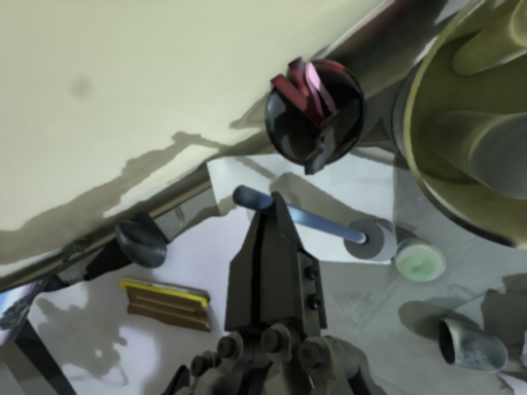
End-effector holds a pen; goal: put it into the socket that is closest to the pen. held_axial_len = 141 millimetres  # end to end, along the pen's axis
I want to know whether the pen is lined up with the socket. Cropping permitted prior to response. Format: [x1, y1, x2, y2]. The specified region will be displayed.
[300, 180, 410, 290]
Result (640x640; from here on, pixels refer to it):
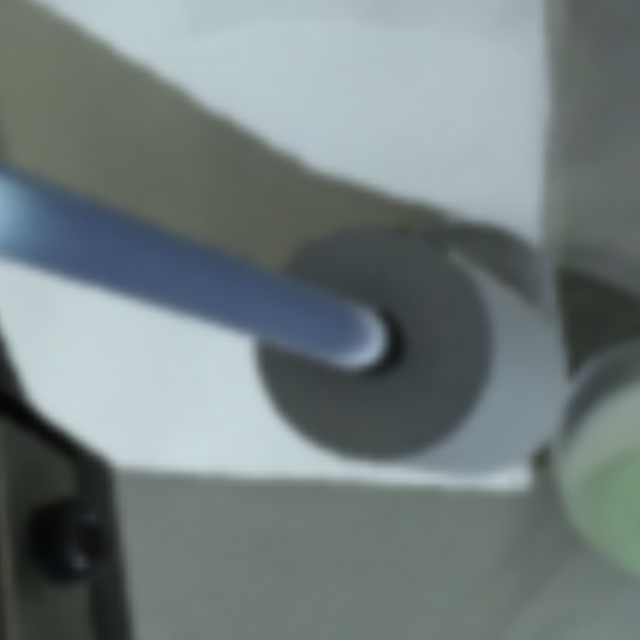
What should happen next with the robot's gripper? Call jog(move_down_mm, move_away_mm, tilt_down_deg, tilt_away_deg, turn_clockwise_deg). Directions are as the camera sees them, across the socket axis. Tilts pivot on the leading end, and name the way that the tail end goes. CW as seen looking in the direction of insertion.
jog(0.1, -0.1, 0, -4, 0)
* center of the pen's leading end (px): (356, 336)
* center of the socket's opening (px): (368, 341)
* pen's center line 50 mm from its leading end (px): (200, 281)
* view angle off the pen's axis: 20 degrees
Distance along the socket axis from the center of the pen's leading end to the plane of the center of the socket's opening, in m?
Can't tell exactly at this size: roughly 0.0000 to 0.0240 m. A closer look would settle it.
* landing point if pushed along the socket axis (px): (368, 341)
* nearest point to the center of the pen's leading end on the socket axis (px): (356, 337)
